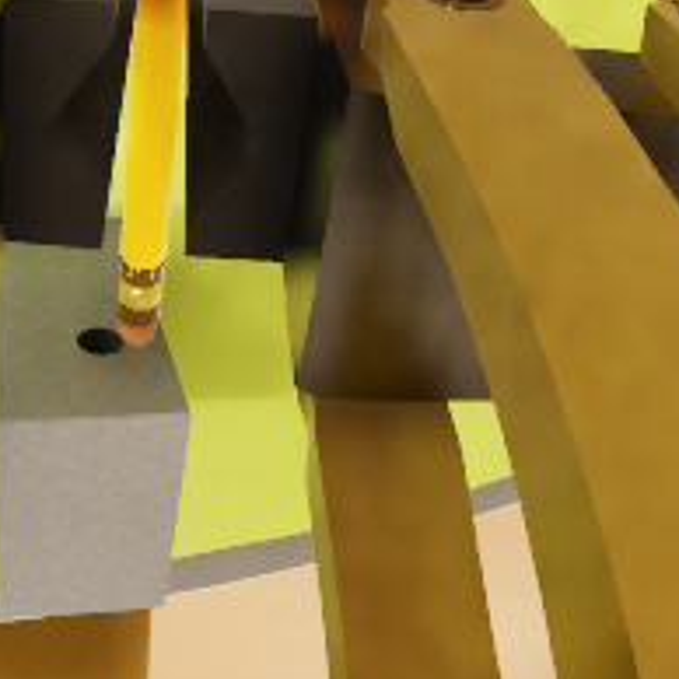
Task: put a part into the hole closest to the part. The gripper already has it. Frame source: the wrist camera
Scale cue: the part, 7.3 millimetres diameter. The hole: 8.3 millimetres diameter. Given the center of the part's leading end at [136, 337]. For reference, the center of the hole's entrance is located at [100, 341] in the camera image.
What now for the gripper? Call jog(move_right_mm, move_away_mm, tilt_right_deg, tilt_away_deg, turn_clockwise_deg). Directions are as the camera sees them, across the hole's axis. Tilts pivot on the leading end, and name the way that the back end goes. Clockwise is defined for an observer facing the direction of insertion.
jog(-6.3, 2.1, 1, 7, 0)
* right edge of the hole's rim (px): [124, 343]
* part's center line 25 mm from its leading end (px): [145, 221]
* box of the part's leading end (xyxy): [119, 325, 154, 349]
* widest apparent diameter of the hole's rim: 48 px
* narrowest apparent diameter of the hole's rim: 28 px
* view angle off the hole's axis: 53.9°
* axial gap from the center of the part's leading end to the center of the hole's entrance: 3 mm
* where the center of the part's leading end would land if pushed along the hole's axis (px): [135, 351]
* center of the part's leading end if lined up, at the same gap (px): [101, 327]
